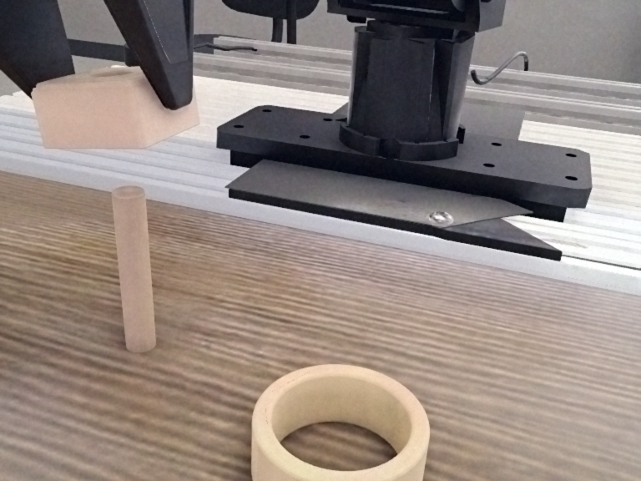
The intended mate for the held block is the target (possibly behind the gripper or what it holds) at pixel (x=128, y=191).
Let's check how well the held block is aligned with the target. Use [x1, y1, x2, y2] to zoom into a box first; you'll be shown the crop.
[10, 40, 230, 260]
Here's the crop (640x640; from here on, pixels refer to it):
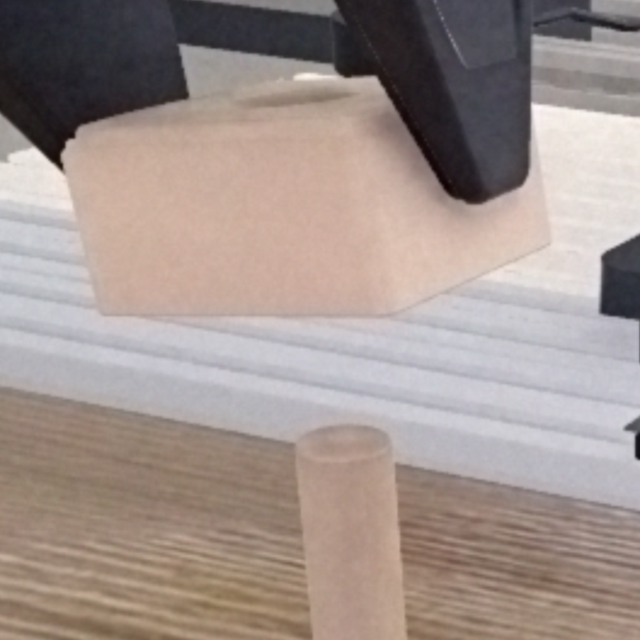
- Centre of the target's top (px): (343, 439)
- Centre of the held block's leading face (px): (337, 277)
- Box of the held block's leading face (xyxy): [90, 241, 562, 319]
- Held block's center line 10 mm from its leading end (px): (315, 164)
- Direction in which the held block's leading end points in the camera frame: [0.08, 0.93, 0.37]
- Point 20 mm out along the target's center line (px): (326, 225)
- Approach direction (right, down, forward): [-0.05, 0.90, 0.44]
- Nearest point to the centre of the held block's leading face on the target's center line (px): (331, 284)
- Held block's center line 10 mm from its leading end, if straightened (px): (328, 166)
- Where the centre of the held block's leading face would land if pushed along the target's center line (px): (349, 431)
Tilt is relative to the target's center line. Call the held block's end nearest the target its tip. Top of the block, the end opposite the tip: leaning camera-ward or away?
Away
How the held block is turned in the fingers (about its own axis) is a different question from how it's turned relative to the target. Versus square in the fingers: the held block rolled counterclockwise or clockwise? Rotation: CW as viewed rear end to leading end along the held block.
Clockwise
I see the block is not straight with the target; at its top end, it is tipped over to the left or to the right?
It is tipped to the left.
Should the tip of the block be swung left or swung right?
It should be swung left.
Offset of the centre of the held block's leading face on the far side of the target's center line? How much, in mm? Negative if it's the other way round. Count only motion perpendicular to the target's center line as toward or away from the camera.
2.0
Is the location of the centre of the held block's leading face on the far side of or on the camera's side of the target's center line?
Far side
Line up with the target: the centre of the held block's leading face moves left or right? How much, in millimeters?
0.5 mm left
